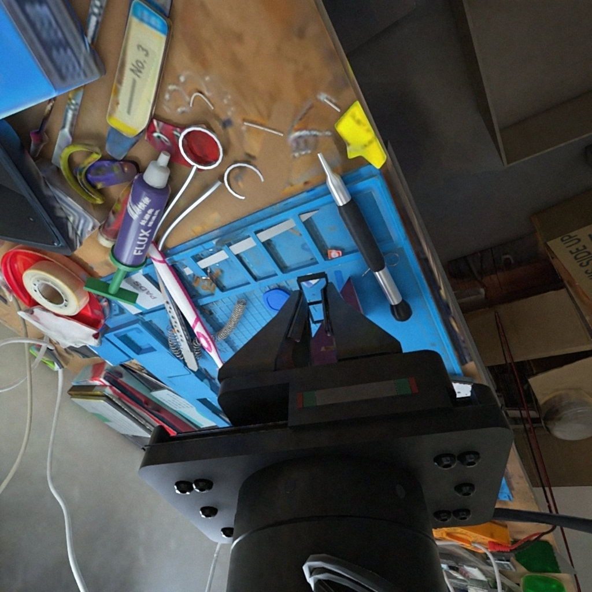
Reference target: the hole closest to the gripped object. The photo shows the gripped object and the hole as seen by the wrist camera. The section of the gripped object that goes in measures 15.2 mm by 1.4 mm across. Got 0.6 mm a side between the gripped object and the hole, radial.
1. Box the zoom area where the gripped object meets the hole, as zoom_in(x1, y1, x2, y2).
zoom_in(270, 260, 390, 380)
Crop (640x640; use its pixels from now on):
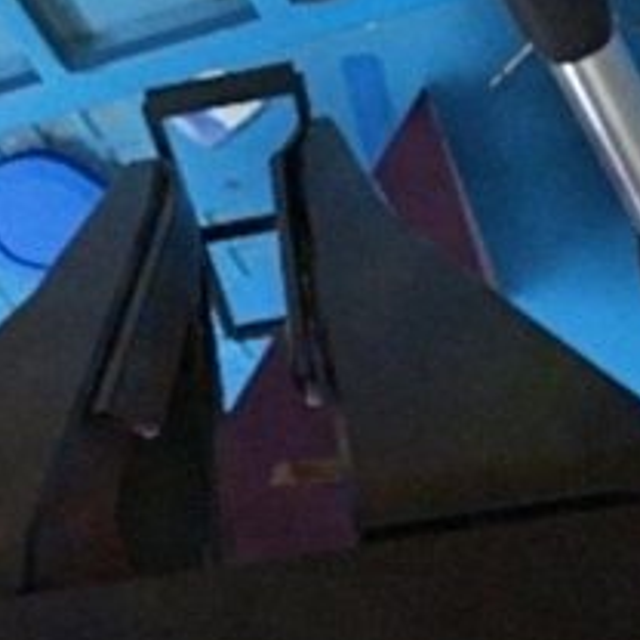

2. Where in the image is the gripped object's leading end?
(291, 329)

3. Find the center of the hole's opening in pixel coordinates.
(355, 468)

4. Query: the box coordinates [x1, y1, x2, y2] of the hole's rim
[283, 453, 429, 482]

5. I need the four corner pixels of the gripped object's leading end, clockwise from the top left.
(226, 336), (357, 313), (358, 322), (226, 345)

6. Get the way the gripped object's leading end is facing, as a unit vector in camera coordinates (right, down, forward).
[0.25, 0.76, 0.59]

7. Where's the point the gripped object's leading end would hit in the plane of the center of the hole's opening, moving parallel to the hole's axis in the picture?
(344, 440)

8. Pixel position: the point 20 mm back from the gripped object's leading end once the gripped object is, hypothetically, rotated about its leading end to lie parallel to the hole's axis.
(226, 191)

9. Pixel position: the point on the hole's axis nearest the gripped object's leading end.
(302, 356)

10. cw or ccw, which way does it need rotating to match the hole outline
cw

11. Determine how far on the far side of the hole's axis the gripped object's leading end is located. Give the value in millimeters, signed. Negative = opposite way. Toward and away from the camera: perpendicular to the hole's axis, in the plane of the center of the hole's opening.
+4.5

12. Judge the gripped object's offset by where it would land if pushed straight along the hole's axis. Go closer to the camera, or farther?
Closer.

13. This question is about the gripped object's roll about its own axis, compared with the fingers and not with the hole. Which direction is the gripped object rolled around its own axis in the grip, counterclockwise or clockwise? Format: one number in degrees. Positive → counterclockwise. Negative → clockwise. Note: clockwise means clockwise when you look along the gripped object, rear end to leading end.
-1
